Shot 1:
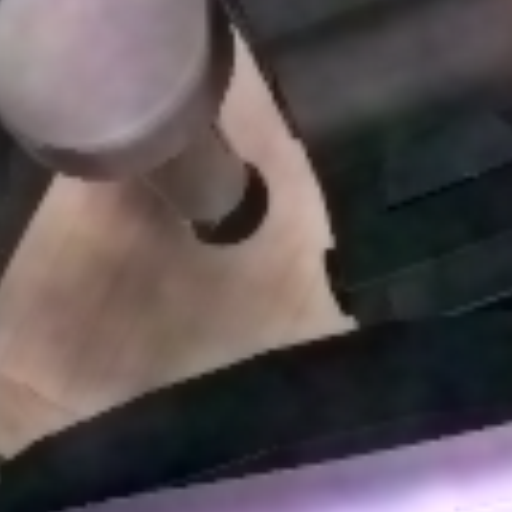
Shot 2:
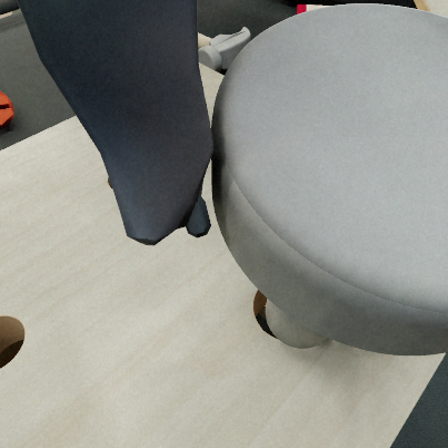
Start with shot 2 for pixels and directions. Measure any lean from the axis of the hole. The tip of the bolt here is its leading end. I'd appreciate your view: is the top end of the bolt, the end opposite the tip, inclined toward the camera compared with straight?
Yes
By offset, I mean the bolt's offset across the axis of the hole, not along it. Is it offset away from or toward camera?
Toward
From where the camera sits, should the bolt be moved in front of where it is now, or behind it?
behind
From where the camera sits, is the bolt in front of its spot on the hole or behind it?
in front
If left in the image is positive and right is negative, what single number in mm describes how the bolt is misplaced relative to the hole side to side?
-2 mm
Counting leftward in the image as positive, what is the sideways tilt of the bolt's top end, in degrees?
-6°
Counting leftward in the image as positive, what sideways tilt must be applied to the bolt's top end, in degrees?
6°
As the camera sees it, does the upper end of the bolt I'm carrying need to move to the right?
No
